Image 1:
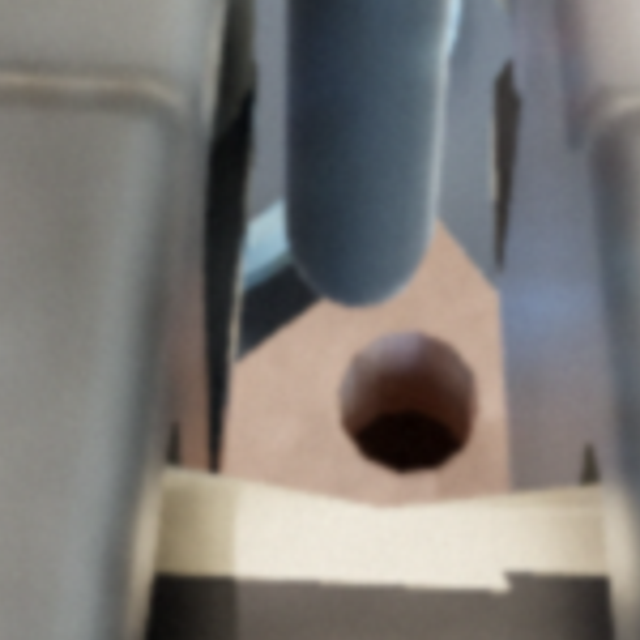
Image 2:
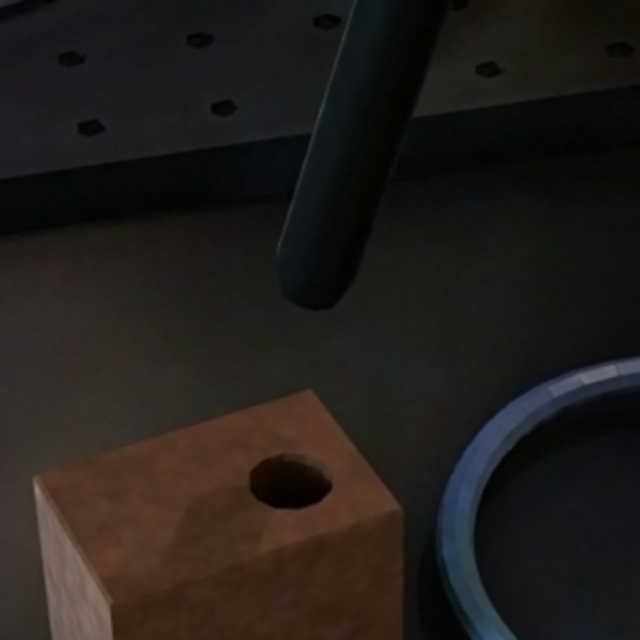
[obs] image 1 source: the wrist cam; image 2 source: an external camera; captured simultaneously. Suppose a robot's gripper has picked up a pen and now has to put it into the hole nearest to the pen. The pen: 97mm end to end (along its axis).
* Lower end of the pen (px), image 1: (357, 255)
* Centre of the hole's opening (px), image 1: (408, 400)
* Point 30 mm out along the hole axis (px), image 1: (413, 288)
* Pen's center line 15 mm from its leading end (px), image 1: (362, 131)
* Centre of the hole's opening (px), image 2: (290, 481)
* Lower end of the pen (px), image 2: (309, 287)
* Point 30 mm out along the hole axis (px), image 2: (285, 305)
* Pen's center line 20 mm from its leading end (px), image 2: (348, 169)
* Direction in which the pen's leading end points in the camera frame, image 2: [-0.17, 0.69, 0.70]
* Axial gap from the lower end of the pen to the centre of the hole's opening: 30.2 mm
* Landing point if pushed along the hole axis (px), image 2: (313, 464)
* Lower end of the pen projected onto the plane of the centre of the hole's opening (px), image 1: (359, 372)
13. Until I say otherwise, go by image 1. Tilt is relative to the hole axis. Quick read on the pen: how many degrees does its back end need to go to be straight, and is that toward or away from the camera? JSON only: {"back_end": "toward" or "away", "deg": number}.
{"back_end": "toward", "deg": 16}
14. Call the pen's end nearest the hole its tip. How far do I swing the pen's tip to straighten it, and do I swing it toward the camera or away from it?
16°, away from the camera
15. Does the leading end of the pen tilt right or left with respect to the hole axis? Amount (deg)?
1° left
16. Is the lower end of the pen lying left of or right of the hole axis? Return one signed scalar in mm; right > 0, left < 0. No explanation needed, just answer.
-4.1
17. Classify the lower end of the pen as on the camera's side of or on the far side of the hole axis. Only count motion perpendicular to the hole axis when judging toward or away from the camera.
Far side
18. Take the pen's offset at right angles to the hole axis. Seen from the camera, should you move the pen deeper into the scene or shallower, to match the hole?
Shallower
